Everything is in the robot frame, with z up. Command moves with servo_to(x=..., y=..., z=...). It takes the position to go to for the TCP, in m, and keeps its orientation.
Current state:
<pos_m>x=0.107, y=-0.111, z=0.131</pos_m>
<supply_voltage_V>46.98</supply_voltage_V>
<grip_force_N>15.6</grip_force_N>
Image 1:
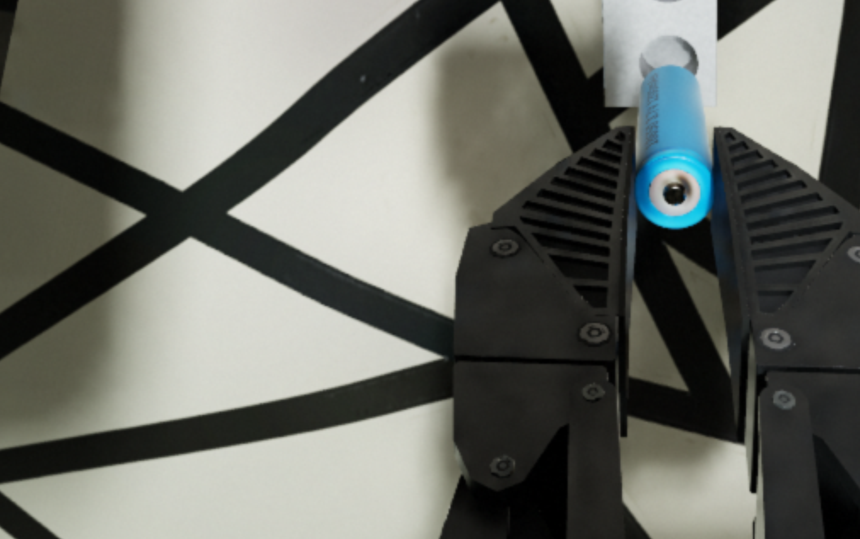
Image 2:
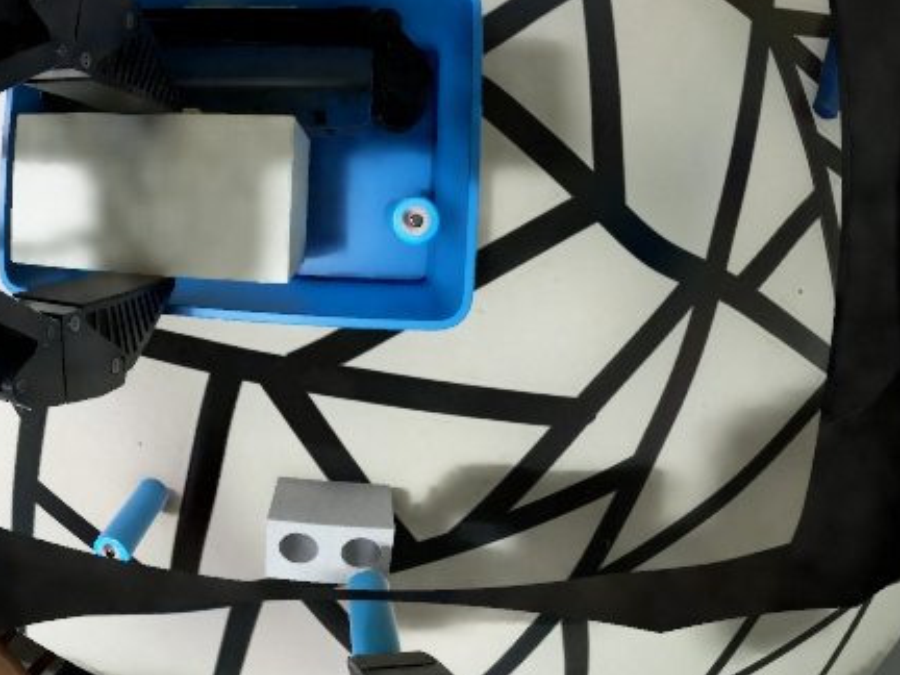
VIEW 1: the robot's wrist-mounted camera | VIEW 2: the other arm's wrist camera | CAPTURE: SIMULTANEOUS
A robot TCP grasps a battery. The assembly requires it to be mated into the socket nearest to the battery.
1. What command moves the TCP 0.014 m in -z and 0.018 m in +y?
servo_to(x=0.107, y=-0.093, z=0.117)
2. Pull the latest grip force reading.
15.6 N
